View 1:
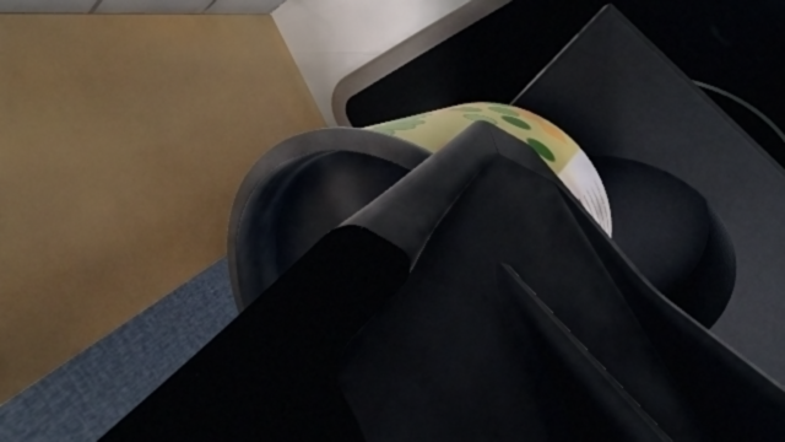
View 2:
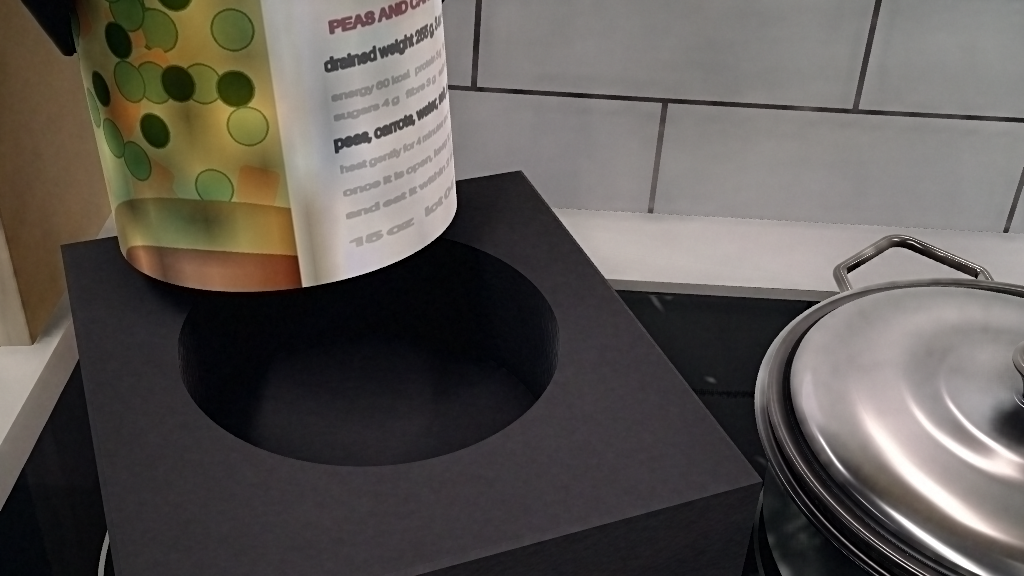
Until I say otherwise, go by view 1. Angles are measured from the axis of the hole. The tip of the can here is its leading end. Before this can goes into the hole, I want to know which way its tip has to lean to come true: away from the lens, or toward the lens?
Toward the lens
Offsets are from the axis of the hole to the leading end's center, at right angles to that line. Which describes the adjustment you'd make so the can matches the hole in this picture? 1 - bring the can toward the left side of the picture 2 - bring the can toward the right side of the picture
2
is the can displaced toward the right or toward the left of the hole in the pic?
toward the left
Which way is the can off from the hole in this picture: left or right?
left
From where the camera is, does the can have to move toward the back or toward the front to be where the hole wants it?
back
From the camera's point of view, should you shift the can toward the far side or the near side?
The far side
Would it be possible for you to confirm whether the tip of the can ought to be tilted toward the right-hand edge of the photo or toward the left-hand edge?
It ought to be tilted toward the left-hand edge.
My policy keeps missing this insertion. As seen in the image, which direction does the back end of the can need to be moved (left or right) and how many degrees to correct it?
Right, 9 degrees
